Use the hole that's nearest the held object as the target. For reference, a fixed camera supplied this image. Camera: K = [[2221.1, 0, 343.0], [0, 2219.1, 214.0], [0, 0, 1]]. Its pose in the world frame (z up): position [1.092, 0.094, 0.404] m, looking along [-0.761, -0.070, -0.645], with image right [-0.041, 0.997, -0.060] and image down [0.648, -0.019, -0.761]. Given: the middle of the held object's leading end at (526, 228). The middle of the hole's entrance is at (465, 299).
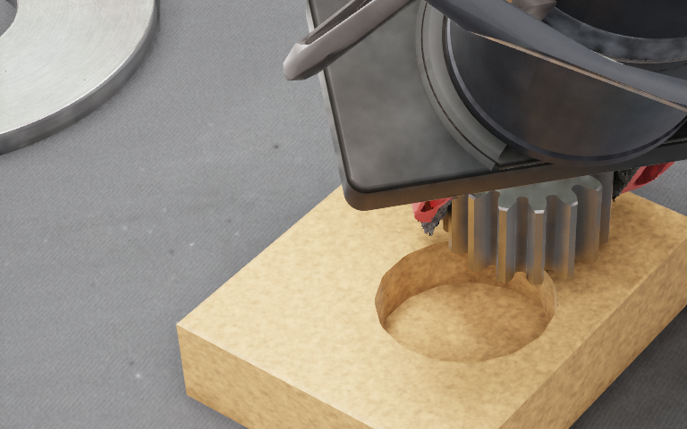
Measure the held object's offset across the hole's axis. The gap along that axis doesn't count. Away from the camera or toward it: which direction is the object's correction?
Toward the camera.
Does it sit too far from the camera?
Yes.
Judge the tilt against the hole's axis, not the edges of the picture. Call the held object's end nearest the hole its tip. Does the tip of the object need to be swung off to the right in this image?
Yes.
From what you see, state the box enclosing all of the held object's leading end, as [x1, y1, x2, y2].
[443, 173, 608, 286]
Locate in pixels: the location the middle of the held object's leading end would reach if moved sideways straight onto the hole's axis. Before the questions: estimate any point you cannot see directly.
(464, 275)
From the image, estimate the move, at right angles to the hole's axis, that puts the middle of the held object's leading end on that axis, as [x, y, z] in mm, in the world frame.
[17.6, -15.6, 0.0]
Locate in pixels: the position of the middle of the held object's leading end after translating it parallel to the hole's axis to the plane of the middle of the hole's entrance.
(526, 251)
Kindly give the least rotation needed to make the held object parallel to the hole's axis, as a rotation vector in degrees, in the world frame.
[2, -2, 0]
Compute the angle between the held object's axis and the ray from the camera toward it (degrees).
47
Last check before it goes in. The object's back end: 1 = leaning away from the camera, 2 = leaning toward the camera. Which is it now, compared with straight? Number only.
2
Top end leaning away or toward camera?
toward
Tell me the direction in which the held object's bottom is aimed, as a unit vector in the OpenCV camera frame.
[0.03, 0.74, 0.68]
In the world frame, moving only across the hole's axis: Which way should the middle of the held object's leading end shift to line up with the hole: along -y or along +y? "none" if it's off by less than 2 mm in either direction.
-y
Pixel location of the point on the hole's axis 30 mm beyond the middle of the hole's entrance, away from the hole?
(462, 208)
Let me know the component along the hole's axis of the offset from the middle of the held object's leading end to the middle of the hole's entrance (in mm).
7.9
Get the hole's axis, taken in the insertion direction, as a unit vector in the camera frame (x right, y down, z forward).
[0.06, 0.76, 0.65]
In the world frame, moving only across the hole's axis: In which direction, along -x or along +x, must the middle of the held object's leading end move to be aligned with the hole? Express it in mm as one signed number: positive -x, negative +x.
-17.6
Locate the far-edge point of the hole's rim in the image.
(465, 239)
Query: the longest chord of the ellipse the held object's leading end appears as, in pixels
166
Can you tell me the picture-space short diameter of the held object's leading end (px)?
112
